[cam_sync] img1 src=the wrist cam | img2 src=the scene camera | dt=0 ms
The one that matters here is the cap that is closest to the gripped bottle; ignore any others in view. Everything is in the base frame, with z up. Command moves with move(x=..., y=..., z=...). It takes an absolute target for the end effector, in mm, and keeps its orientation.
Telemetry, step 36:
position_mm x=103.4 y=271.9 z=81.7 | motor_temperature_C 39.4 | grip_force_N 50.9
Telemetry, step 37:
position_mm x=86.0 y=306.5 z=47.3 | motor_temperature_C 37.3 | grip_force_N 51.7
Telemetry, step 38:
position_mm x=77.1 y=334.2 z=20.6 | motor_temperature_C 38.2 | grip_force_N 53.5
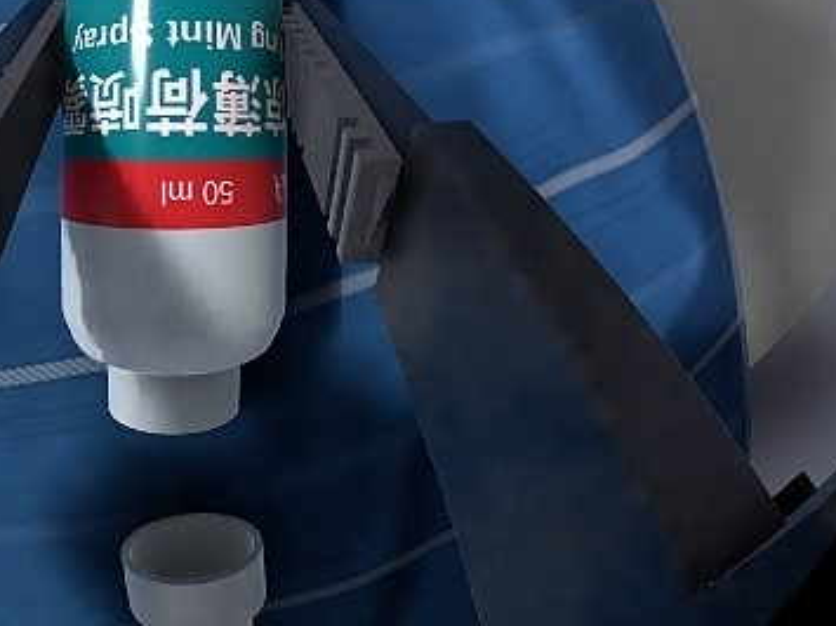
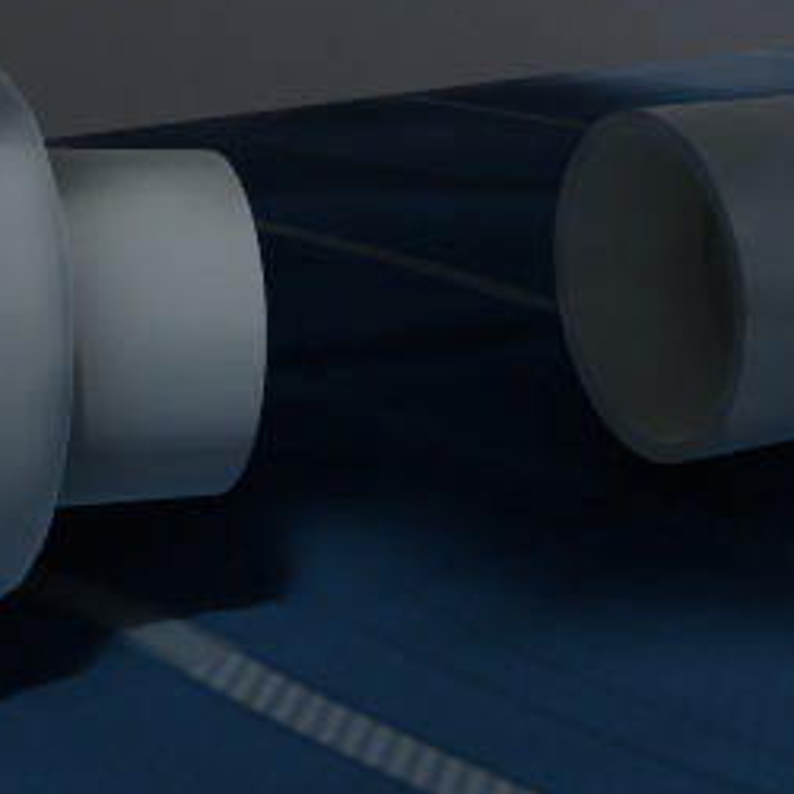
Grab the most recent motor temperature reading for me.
38.2 C
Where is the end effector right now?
x=77.1 y=334.2 z=20.6
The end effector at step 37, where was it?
x=86.0 y=306.5 z=47.3
